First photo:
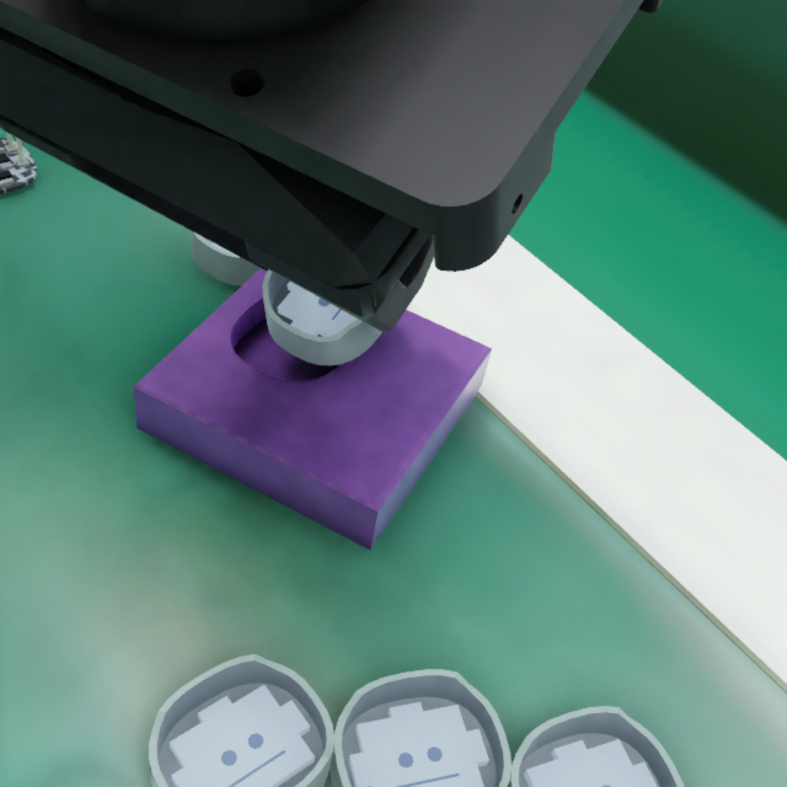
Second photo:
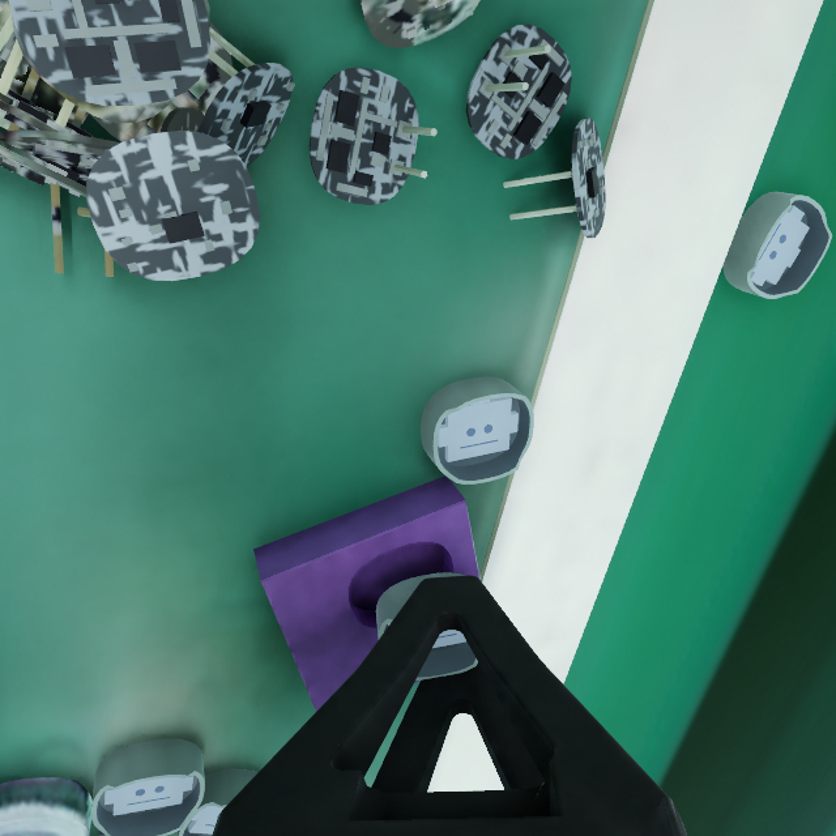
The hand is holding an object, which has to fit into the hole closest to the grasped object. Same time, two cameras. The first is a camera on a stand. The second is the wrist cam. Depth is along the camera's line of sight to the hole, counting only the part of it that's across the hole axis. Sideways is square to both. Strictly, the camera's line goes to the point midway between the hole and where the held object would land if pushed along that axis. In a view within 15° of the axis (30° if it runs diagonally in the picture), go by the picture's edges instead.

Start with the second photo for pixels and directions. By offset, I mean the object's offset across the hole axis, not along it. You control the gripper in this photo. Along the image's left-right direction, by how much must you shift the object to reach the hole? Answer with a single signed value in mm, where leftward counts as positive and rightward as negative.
+3.5 mm
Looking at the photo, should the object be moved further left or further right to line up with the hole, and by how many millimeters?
Further left, 3.5 mm
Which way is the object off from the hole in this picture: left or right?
right
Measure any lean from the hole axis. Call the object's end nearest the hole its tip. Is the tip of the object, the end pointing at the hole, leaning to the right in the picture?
Yes
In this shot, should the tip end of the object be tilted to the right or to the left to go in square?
It should be tilted to the left.
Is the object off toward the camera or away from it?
away
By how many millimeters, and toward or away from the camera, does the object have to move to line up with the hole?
6.4 mm toward the camera.
